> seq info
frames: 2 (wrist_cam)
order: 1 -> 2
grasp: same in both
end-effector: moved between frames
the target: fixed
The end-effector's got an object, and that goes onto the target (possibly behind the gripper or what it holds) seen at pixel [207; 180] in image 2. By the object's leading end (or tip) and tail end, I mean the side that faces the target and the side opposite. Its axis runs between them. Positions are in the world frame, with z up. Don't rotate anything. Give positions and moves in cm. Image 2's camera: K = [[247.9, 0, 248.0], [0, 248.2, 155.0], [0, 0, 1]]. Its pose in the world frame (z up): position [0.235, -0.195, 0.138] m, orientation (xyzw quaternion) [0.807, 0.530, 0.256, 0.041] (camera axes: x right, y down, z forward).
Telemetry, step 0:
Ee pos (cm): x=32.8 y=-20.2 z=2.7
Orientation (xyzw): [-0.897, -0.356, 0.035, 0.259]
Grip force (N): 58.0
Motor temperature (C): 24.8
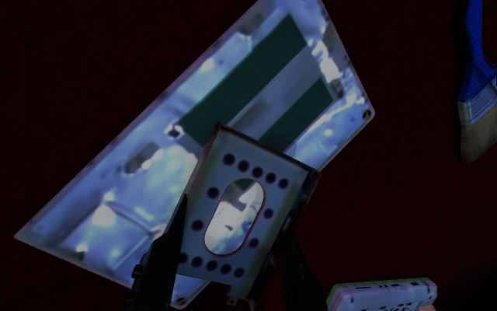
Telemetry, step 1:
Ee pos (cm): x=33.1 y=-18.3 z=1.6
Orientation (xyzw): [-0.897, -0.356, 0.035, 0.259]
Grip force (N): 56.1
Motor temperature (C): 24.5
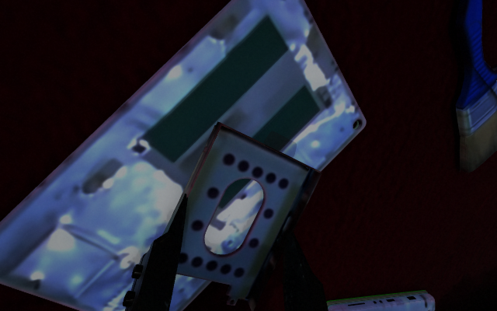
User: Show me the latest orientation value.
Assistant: [-0.897, -0.356, 0.035, 0.259]
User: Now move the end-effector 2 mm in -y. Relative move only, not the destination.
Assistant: x=0.0 y=-0.2 z=0.0
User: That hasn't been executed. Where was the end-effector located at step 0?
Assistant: x=32.8 y=-20.2 z=2.7
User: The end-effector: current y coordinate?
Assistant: -18.3 cm
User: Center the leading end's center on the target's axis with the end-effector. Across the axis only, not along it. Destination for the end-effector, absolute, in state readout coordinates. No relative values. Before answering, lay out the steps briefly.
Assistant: Now at x=33.1 y=-18.3 z=1.6
Move by x=-3.0 y=-0.1 z=0.0
x: 33.1 - 3.0 = 30.1
y: -18.3 - 0.1 = -18.4
z: 1.6 + 0.0 = 1.6
Final answer: x=30.1 y=-18.4 z=1.6
